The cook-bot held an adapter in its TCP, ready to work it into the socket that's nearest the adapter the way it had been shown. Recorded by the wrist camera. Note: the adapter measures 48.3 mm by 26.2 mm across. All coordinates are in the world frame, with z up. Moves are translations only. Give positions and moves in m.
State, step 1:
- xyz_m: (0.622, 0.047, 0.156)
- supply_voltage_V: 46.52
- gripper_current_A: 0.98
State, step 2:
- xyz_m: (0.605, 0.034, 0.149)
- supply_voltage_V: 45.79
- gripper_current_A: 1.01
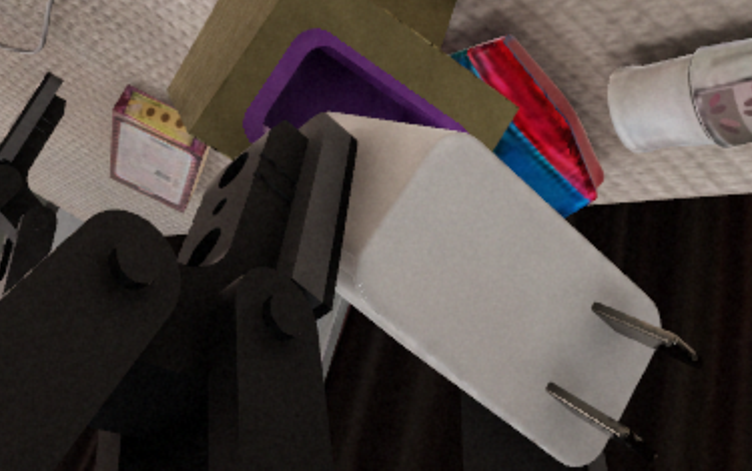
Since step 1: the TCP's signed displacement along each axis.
(-0.017, -0.013, -0.007)

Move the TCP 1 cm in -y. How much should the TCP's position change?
(0.000, -0.010, 0.000)
